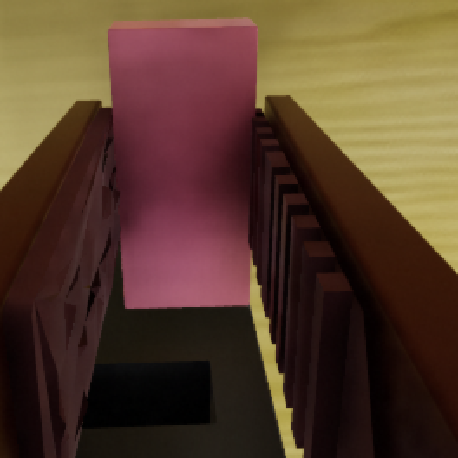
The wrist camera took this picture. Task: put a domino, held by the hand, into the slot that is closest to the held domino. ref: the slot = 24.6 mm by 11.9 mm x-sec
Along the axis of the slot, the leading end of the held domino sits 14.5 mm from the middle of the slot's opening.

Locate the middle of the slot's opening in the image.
(138,392)
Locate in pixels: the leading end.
(186,292)
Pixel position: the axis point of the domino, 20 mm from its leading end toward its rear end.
(184,185)
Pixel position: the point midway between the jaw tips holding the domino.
(184,166)
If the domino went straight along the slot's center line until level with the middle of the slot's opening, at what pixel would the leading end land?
(187,360)
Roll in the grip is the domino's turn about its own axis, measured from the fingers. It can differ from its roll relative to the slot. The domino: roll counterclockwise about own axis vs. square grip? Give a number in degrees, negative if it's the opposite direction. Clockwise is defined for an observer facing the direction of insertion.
1
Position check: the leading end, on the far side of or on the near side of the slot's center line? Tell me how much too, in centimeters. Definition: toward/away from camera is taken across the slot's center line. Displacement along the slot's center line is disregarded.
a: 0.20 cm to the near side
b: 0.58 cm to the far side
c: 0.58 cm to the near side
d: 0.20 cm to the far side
b
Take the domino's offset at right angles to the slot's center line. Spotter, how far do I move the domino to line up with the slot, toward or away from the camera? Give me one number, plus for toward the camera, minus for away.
+5.8 mm
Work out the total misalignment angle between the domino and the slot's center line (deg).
0
